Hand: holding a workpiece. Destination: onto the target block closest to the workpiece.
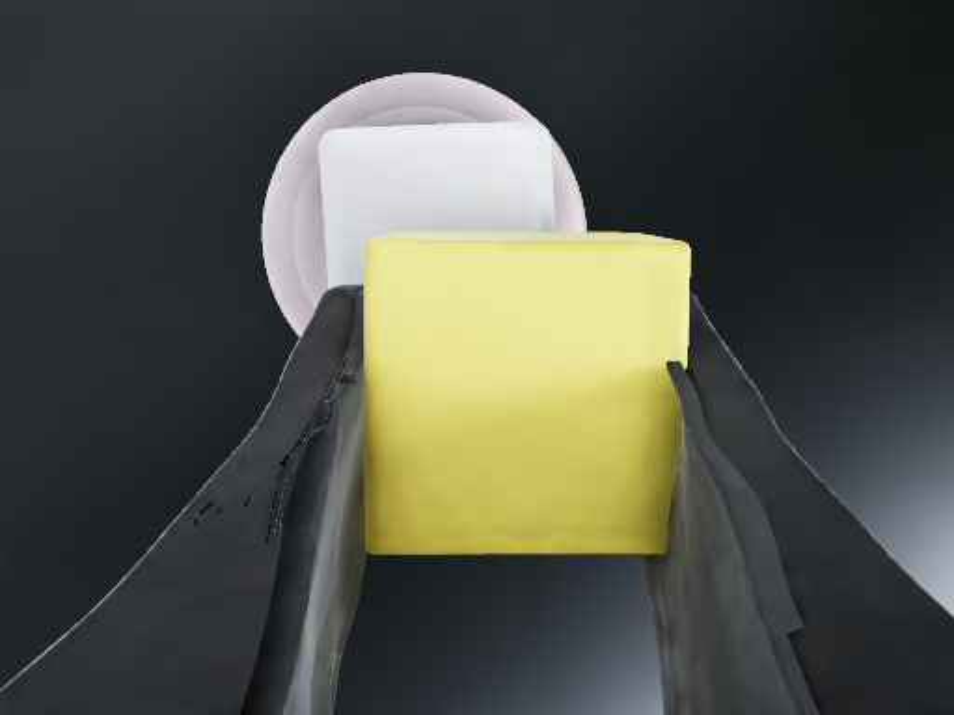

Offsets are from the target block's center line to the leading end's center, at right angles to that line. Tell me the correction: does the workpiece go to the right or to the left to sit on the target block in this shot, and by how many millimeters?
To the left, 11 millimeters

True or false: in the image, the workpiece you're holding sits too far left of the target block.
False

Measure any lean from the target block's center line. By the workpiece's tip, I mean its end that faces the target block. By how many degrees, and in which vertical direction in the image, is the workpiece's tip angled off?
1.7° up

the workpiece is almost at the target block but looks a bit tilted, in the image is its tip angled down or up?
its tip is angled up.

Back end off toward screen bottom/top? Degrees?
Toward screen bottom, 1.7°

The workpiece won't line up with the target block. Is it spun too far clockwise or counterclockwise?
It's spun 2.9° too far clockwise.

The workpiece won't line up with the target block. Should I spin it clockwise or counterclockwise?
Spin it 2.9° counterclockwise.

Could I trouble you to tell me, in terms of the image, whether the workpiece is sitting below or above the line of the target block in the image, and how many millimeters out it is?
Below, 16 mm

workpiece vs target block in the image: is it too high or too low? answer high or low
low

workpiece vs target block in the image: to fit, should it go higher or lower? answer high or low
high
